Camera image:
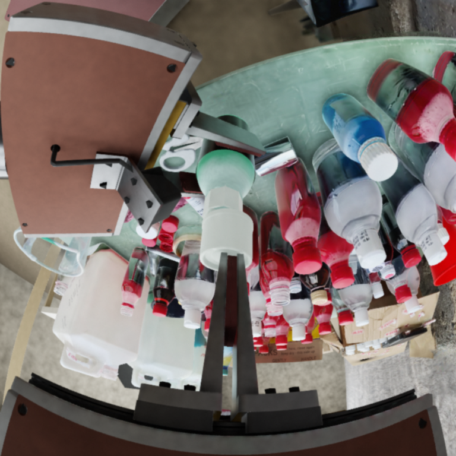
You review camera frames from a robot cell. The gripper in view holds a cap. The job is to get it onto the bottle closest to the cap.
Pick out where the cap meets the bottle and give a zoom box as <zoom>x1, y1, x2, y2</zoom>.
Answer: <zoom>160, 170, 260, 270</zoom>
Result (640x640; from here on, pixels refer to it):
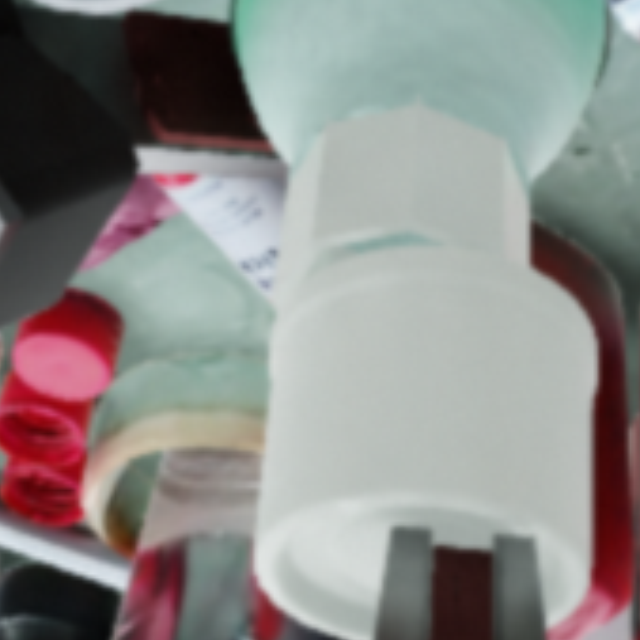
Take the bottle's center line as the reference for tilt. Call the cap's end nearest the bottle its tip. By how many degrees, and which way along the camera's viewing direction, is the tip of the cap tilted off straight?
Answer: 3° toward the camera
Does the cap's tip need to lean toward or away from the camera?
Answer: It needs to lean away from the camera.
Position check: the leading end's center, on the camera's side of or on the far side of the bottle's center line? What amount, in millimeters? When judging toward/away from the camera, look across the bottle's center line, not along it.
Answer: Camera's side, 1.9 mm
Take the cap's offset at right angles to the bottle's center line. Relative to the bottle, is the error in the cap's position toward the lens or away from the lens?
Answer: Toward the lens
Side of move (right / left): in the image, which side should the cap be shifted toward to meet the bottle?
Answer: Left
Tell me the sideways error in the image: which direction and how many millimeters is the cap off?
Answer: Right, 3.4 mm
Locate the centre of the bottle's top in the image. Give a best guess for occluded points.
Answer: (401, 312)
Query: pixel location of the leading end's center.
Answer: (434, 342)
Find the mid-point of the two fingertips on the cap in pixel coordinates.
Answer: (454, 631)
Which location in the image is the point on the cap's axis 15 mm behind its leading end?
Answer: (427, 475)
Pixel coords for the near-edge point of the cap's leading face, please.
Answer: (442, 235)
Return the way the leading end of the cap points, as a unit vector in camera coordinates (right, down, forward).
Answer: [0.04, -0.81, 0.59]
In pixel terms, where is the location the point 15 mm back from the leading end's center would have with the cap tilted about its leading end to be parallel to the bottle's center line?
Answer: (429, 469)
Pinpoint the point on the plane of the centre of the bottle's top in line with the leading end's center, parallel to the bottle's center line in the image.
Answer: (436, 301)
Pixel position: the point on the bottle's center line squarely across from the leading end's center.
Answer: (398, 353)
